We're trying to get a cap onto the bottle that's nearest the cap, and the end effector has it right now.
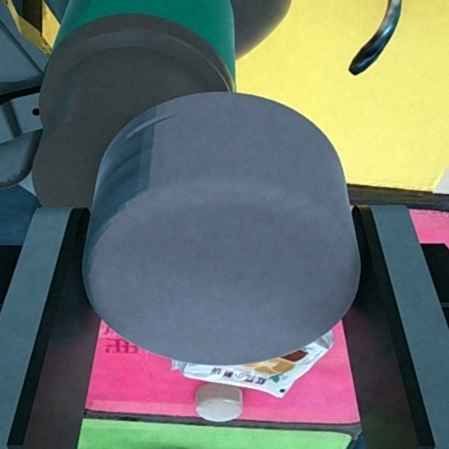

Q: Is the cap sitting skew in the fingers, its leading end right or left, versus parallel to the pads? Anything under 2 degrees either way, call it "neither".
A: neither

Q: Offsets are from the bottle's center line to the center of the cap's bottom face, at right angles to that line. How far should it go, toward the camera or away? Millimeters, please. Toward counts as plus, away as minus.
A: -4.1 mm

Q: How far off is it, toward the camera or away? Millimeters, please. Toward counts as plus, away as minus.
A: +4.1 mm

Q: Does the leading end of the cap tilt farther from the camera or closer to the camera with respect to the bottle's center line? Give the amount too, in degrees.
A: Farther, 1.2 degrees

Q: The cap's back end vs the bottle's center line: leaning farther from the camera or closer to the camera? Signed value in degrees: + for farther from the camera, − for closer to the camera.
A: -1.2
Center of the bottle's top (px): (126,189)
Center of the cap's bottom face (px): (220,194)
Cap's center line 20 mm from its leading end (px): (220,290)
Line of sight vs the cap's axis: 41.7 degrees
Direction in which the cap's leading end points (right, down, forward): [0.02, -0.68, 0.74]
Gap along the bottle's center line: 4.1 mm
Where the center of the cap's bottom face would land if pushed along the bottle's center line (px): (220,177)
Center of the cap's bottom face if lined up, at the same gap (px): (123,206)
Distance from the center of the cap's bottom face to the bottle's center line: 16.1 mm
